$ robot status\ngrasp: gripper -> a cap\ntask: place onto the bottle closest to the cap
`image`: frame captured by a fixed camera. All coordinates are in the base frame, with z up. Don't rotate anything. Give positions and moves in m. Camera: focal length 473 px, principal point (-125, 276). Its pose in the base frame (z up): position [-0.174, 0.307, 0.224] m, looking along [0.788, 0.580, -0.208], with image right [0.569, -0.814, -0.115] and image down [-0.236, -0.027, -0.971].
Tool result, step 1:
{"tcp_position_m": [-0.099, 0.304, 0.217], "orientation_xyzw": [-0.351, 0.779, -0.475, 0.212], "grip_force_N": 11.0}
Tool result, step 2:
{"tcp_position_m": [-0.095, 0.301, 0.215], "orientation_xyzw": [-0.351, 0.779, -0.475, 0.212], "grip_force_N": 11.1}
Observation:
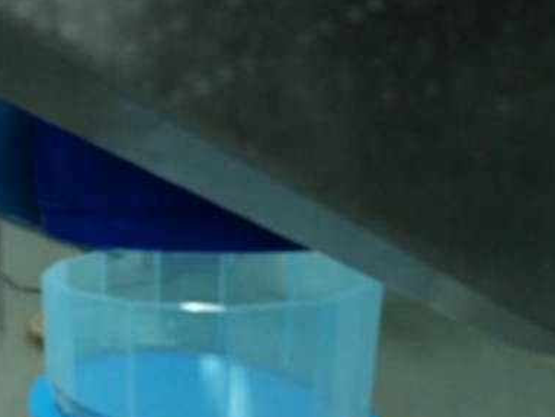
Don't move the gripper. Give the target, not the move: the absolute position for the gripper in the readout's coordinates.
[-0.095, 0.301, 0.215]
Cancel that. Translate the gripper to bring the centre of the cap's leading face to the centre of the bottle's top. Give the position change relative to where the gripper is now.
[0.001, 0.003, -0.006]
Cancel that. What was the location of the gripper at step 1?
[-0.099, 0.304, 0.217]
